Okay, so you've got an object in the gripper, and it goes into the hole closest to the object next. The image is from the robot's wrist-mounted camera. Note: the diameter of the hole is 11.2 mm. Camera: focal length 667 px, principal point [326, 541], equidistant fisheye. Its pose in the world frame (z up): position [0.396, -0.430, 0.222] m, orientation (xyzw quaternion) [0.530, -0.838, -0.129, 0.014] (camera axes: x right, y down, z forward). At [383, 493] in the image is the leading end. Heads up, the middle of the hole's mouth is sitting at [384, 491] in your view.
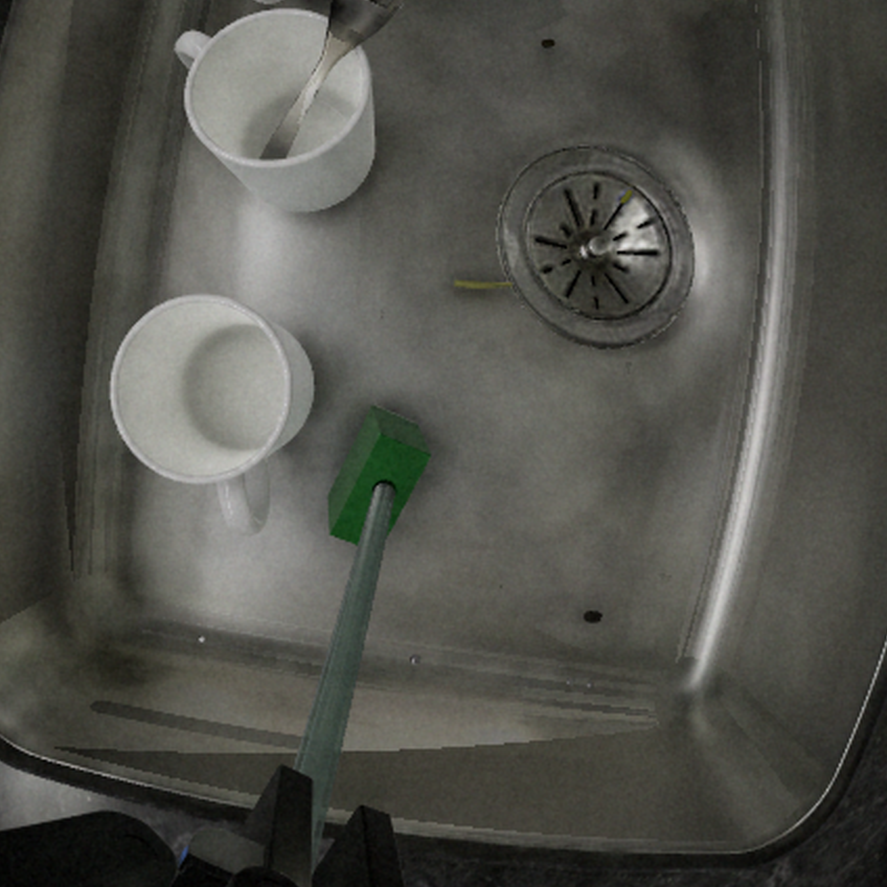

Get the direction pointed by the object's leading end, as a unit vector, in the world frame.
[0.17, -0.15, -0.97]

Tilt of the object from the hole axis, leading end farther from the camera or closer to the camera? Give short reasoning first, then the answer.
Leading end at [383, 493]
50 mm back along its center line: [372, 542]
If it were straight, that would be at [396, 548]
The difference has a component of 10.0 px closer to the camera
At about 2.28 px/mm, that's 10.0 / 2.28 = 4.4 mm
Its rear end leans asin(4.4 / 50) = 5° that way, so its leading end points farther from the camera
Final answer: Farther

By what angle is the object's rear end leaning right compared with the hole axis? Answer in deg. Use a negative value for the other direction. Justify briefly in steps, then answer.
Leading end at [383, 493]
50 mm back along its center line: [372, 542]
If it were straight, that would be at [396, 548]
The difference has a component of 22.5 px left
At about 2.62 px/mm, that's 22.5 / 2.62 = 8.6 mm
Its rear end leans asin(8.6 / 50) = 10° that way, so its leading end points right
Final answer: -10

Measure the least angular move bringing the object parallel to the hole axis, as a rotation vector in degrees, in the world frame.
[8, -7, 3]

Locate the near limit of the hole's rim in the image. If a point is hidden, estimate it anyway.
[381, 480]

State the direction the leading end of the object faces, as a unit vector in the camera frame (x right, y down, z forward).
[0.17, -0.44, 0.88]

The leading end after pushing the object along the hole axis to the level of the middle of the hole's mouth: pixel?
[383, 491]
